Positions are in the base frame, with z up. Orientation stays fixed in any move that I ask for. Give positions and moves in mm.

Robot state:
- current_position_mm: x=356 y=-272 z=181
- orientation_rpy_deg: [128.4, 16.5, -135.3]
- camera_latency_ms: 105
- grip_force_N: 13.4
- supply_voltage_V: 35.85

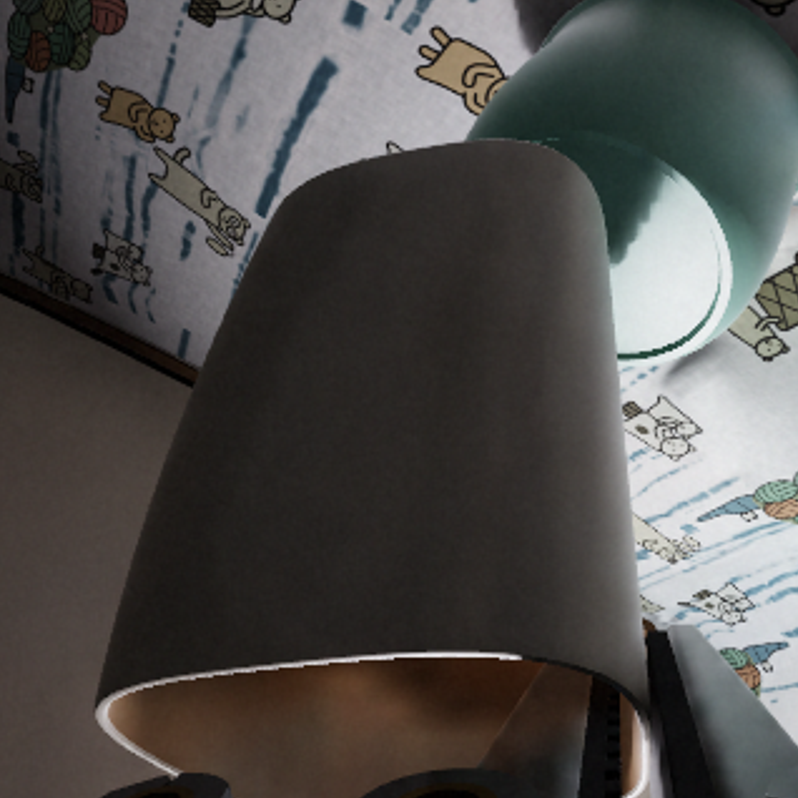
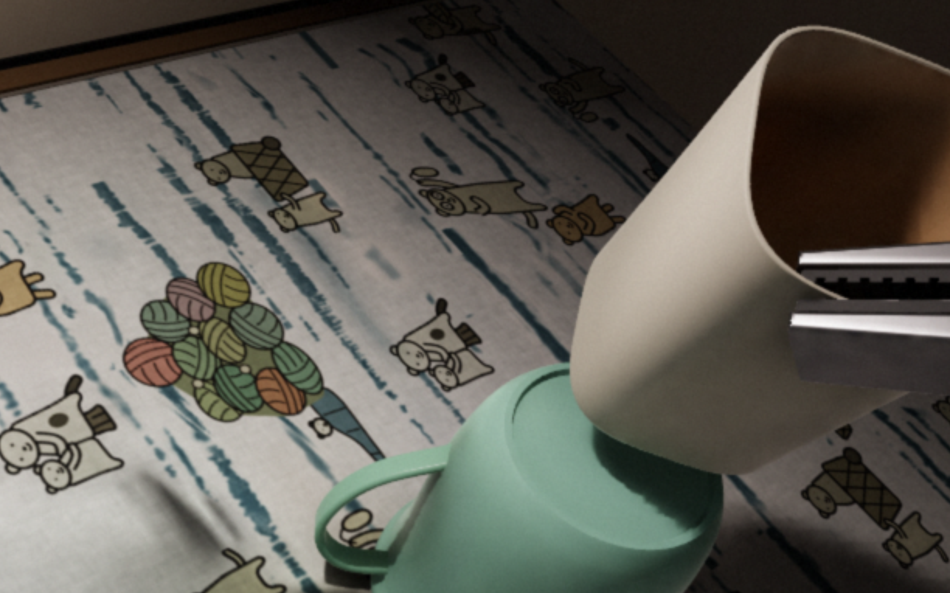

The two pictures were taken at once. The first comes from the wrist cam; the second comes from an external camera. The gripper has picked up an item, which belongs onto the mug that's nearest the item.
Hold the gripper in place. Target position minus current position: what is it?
x=0 y=0 z=0
